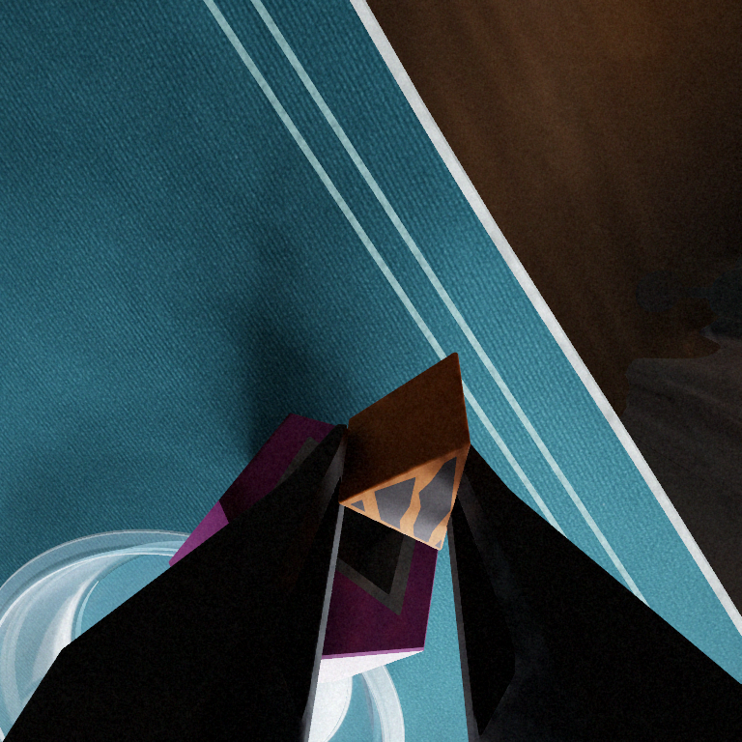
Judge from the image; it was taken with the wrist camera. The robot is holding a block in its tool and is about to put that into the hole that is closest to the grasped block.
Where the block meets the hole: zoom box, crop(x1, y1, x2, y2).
crop(170, 310, 520, 660)
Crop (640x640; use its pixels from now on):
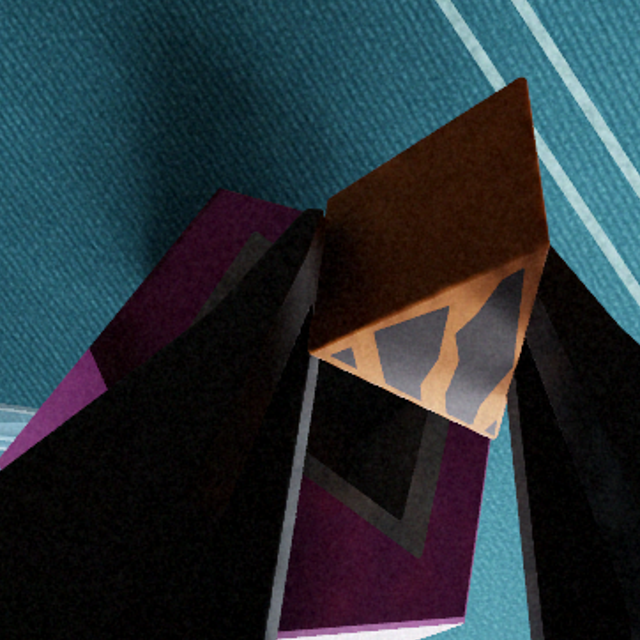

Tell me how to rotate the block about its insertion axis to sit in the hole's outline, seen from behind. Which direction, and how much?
Clockwise, 20 degrees

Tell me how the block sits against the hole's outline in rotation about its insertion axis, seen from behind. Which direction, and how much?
Counterclockwise, 20 degrees

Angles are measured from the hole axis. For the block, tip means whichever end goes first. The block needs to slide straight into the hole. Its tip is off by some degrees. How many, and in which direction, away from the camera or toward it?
2 degrees, toward the camera.

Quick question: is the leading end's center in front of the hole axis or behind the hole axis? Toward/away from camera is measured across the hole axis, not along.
behind

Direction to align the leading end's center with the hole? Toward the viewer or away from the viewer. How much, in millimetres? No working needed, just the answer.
toward, 4.1 mm

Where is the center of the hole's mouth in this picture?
(329, 378)

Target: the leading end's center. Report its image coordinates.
(408, 319)

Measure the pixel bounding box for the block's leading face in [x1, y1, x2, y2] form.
[304, 198, 492, 441]

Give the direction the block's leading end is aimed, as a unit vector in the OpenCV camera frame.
[-0.69, 0.48, 0.55]

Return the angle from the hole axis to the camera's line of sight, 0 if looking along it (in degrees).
41°

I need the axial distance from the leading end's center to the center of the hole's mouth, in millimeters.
19.9 mm

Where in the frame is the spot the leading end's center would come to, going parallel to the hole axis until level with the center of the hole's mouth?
(343, 369)
